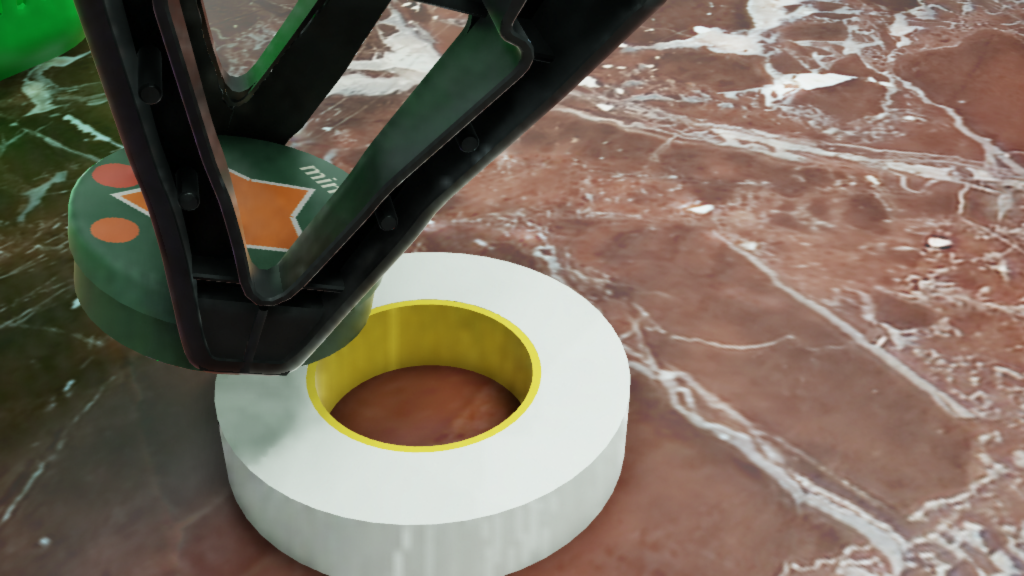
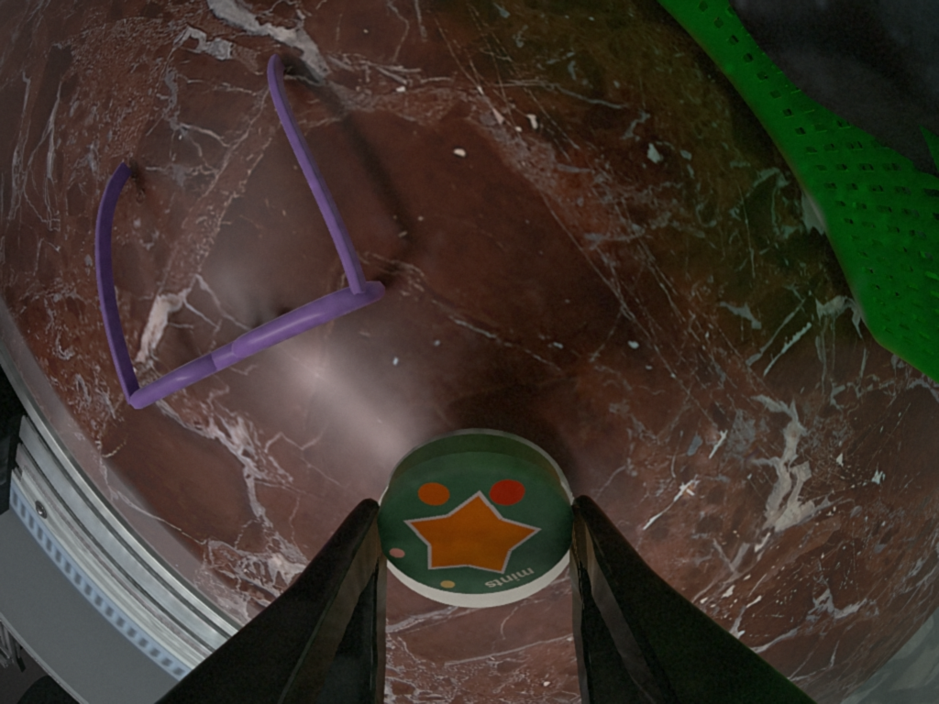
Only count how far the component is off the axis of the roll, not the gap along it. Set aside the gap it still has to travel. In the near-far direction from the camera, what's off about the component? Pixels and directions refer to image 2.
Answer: It's too near the camera.

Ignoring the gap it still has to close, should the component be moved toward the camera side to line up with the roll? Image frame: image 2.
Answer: No

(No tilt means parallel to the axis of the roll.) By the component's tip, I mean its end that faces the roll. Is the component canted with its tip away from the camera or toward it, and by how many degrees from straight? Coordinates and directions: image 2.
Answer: Tip toward the camera, 12°

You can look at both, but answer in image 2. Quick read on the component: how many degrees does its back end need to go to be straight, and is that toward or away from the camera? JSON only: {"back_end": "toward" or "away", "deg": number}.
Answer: {"back_end": "toward", "deg": 12}
